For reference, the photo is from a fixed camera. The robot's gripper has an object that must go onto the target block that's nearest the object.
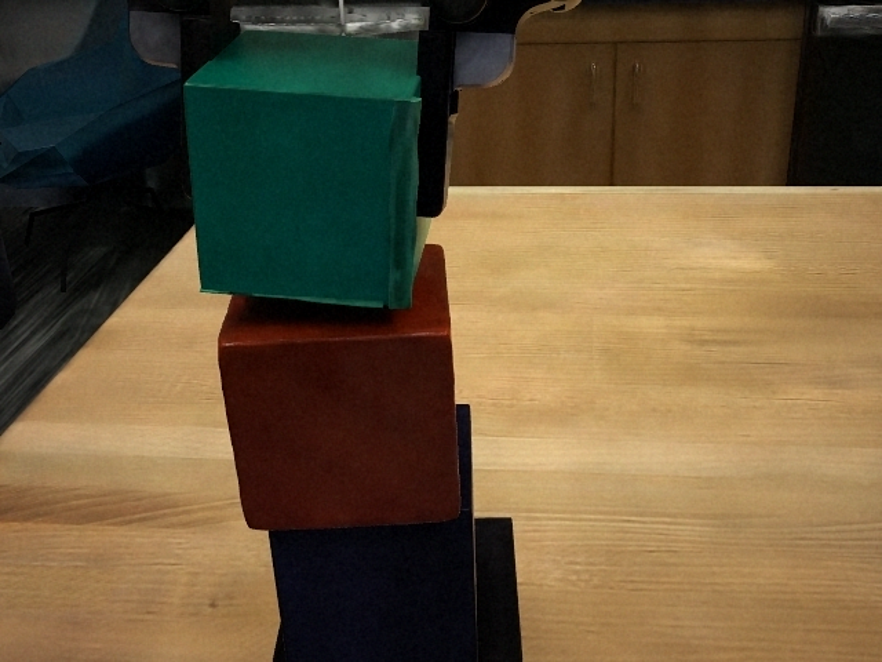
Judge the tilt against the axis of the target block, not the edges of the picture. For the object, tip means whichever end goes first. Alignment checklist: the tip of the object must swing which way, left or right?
right

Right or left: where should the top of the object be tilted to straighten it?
left

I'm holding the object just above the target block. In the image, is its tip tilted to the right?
No

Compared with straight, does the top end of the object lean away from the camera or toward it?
toward

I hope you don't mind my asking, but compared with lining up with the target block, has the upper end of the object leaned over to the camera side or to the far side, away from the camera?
Camera side

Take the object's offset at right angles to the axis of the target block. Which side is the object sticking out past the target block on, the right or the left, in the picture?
left

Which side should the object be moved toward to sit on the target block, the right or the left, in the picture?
right

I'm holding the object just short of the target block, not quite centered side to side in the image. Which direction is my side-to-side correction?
Rightward.

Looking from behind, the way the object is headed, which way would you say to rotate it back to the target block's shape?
Counterclockwise.

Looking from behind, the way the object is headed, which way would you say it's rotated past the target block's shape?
Clockwise.
